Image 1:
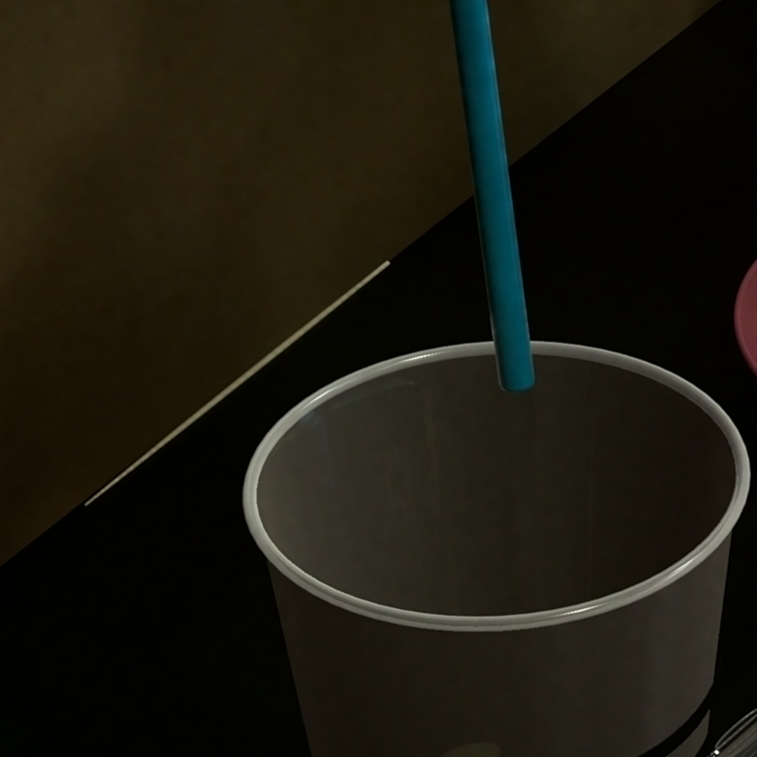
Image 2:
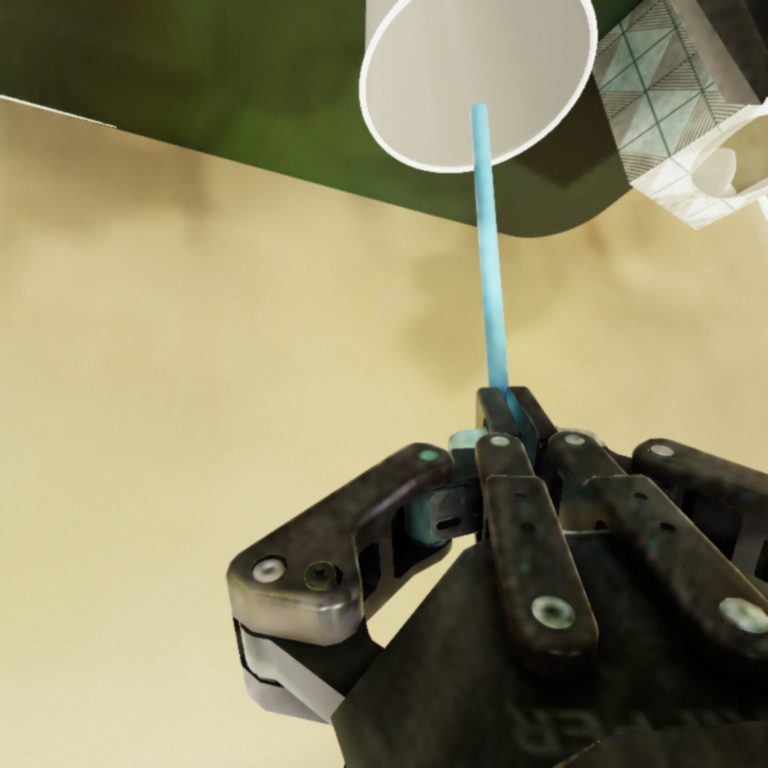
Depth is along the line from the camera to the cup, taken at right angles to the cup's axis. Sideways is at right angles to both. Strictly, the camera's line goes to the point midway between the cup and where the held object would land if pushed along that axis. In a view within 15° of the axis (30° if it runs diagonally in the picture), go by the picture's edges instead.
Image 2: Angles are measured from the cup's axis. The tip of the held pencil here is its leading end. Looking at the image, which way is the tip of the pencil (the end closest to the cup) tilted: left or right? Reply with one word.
right
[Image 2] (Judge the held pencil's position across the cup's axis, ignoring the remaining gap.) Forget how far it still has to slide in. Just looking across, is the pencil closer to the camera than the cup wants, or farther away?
closer
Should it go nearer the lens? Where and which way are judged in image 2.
No
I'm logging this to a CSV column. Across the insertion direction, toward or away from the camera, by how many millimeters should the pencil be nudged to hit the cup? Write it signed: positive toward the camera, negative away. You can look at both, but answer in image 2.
-6
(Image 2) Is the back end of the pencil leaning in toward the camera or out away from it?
away
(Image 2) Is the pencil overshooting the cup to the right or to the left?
left
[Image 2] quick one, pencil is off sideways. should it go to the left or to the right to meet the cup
to the right
